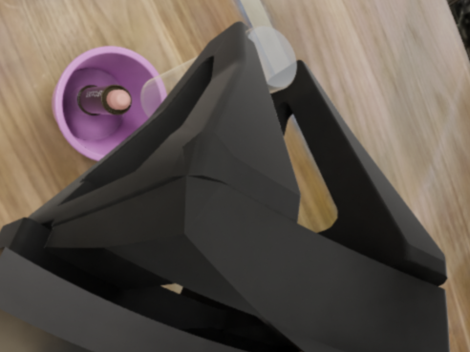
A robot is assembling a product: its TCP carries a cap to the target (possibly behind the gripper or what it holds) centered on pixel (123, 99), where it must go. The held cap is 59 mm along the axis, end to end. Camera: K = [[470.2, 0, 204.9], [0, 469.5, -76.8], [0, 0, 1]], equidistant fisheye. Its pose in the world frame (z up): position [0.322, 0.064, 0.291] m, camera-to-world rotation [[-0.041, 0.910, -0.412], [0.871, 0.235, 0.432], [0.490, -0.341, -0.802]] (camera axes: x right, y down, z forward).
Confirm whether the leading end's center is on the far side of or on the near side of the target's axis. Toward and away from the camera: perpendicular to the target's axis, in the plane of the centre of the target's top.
Near side
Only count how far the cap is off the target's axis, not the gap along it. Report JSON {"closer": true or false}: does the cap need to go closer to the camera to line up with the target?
{"closer": false}
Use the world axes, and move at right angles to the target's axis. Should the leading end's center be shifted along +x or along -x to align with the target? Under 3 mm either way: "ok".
ok
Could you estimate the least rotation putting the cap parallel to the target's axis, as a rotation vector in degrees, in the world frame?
[6, 11, 0]
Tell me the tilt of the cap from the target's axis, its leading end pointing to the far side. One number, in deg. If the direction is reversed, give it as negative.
-7
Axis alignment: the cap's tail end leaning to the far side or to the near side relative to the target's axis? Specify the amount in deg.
Far side, 7°
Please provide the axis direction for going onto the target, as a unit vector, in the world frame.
[0.00, 0.00, -1.00]
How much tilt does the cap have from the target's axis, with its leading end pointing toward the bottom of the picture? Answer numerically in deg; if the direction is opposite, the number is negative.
10
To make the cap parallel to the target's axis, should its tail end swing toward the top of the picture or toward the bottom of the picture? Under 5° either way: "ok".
Down
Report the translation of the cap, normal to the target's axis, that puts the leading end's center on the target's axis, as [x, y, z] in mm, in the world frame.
[-1.6, 2.8, 0.0]
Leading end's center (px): (164,101)
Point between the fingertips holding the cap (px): (258,53)
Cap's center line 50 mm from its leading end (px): (253,66)
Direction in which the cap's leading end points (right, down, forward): [-0.57, 0.48, 0.66]
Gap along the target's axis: 54 mm
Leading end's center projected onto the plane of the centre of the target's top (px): (117,102)
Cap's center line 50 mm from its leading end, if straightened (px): (239,98)
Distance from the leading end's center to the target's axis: 3 mm
